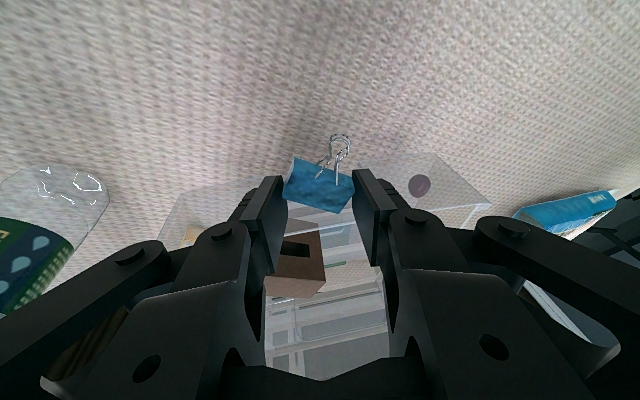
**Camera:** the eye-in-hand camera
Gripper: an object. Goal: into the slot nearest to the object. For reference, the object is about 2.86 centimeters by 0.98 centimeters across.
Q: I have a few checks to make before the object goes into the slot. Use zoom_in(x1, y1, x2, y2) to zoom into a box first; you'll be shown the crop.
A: zoom_in(150, 70, 400, 320)
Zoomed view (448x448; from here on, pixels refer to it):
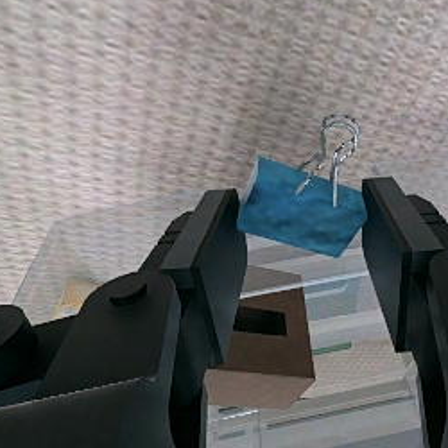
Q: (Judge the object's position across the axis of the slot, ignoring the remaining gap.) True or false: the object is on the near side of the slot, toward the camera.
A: True
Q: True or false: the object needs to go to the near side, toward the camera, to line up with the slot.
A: False
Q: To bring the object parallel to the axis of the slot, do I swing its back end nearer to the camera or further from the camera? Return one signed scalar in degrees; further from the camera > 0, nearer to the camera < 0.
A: 0
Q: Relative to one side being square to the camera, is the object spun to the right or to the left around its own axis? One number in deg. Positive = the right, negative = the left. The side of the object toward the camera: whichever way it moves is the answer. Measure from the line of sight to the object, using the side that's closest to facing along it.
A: 20
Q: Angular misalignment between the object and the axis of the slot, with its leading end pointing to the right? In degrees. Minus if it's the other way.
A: 0
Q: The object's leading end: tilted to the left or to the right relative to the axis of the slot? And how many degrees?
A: 0°
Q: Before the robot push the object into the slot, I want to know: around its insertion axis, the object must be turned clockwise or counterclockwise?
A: Counterclockwise
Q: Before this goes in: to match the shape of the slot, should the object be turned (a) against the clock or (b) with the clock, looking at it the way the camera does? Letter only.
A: a
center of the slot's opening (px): (251, 319)
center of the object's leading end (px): (288, 233)
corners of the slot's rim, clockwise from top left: (215, 301), (285, 312), (287, 337), (213, 327)
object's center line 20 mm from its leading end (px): (321, 174)
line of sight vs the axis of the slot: 37°
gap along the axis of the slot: 0.066 m
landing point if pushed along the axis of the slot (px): (222, 354)
